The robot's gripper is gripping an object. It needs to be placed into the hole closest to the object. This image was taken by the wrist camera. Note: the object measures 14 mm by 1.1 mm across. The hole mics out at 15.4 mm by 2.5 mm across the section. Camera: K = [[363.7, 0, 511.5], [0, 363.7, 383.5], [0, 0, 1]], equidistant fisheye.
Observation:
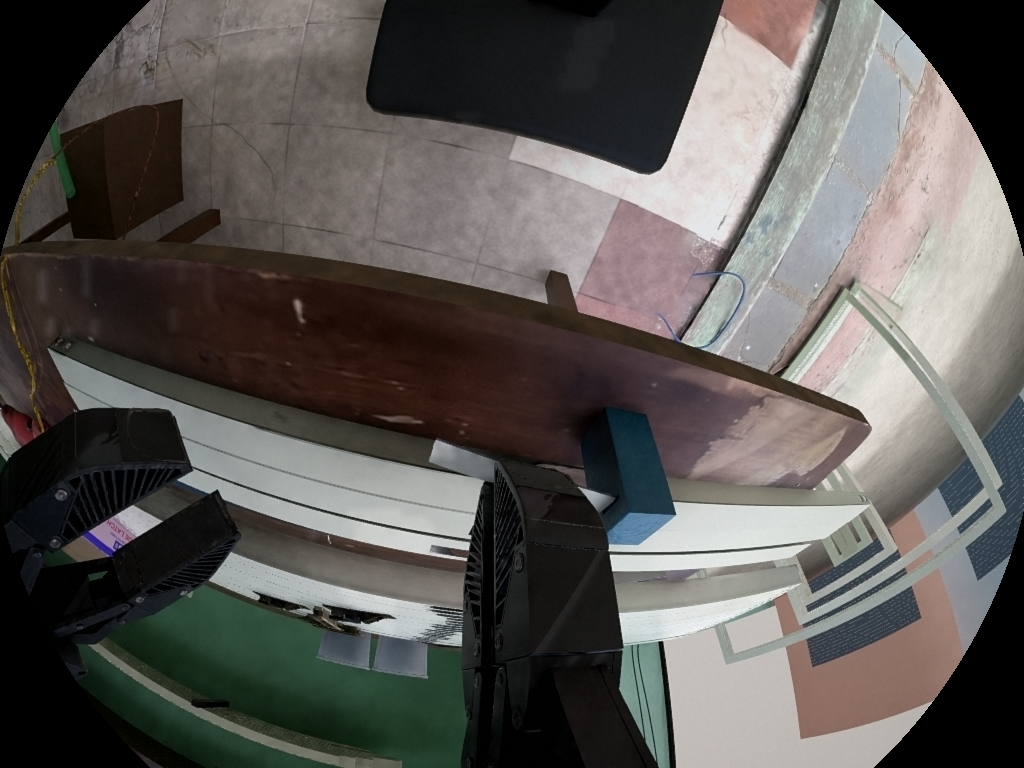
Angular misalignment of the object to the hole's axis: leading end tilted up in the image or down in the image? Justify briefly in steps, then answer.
Leading end at (607, 505)
50 mm back along its center line: (495, 471)
If it were straight, that would be at (490, 491)
The difference has a component of 20.1 px up in the image
At about 2.6 px/mm, that's 20.1 / 2.6 = 7.7 mm
Its tail end leans asin(7.7 / 50) = 9° that way, so its leading end points down in the image
Answer: Down
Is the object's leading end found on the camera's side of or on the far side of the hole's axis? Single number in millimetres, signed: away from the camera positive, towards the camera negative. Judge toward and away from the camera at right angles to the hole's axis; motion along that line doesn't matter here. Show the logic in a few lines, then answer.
Leading end at (607, 505), hole at (610, 504)
Gap along the axis ≈ 2.4 mm
Pushed straight in, it lands at (612, 505)
Its miss has a component of 1.9 px towards the camera
Scale that way ≈ 1.13 px/mm
Offset = 1.9 / 1.13 = 1.7 mm
Answer: -1.7
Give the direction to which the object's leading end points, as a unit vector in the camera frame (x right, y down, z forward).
[0.92, 0.35, 0.16]
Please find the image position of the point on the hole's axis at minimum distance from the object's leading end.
(605, 504)
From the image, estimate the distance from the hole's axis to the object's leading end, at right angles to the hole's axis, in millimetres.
1.7 mm
